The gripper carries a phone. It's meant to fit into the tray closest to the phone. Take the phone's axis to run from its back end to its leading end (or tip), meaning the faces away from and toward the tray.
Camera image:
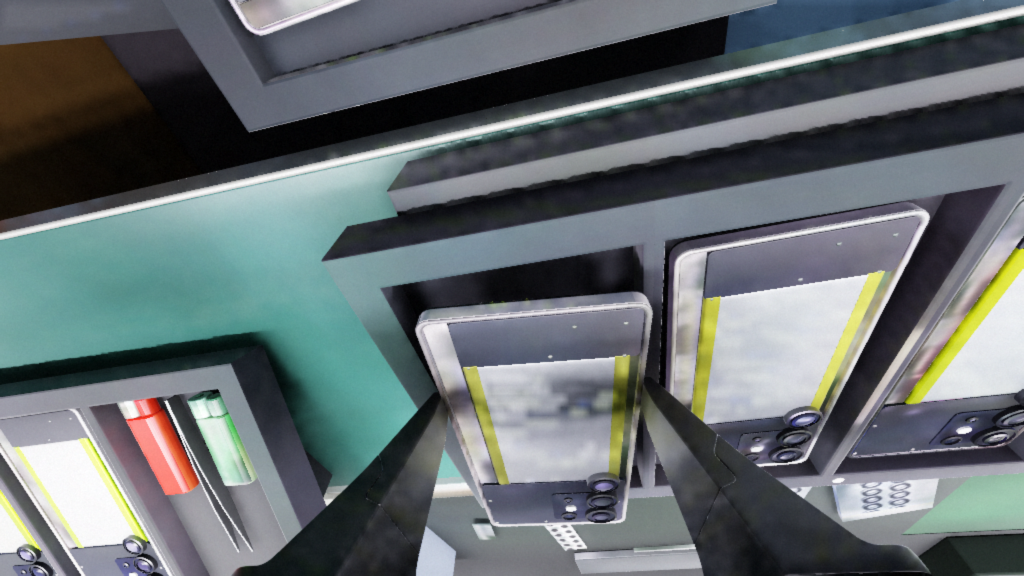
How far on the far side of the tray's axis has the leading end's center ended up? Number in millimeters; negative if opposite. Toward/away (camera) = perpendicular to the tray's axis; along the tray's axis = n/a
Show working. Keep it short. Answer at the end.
Leading end at (546, 437), tray at (545, 414)
Gap along the axis ≈ 9.7 mm
Pushed straight in, it lands at (545, 418)
Its miss has a component of 4.4 px farther from the camera
Scale that way ≈ 1.15 px/mm
Offset = 4.4 / 1.15 = 3.8 mm
Final answer: 3.8
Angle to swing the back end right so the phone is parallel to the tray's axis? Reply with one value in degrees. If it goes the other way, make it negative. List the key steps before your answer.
Leading end at (546, 437)
10 mm back along its center line: (548, 458)
If it were straight, that would be at (548, 458)
The difference has a component of 0.2 px right
At about 2.23 px/mm, that's 0.2 / 2.23 = 0.1 mm
Its back end leans asin(0.1 / 10) = 1° that way, so its leading end points left
Final answer: -1
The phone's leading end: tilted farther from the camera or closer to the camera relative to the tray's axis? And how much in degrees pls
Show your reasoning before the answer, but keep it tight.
If it were straight, the phone would be seen about 61° from end-on
It's seen about 59° from end-on
Its back end leans 61 - 59 = 2° closer to the camera, so its leading end points farther from the camera
Final answer: 2° farther
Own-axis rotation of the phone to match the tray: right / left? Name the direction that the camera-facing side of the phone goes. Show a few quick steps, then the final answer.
Across its leading end, its midline runs from (466, 441) to (630, 433)
Matched to the tray, that would run from (468, 445) to (630, 428)
So it's rolled about 5° right
Final answer: Left
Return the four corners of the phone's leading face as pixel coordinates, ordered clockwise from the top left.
(416, 307), (647, 287), (621, 511), (494, 515)
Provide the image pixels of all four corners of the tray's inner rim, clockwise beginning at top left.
(378, 288), (644, 243), (643, 488), (497, 498)
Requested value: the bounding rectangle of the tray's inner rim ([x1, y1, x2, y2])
[378, 243, 644, 498]
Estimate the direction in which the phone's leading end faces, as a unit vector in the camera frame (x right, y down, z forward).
[0.02, -0.60, 0.80]
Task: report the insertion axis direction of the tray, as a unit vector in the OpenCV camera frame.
[0.02, -0.62, 0.78]
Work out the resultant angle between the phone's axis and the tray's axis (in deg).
1
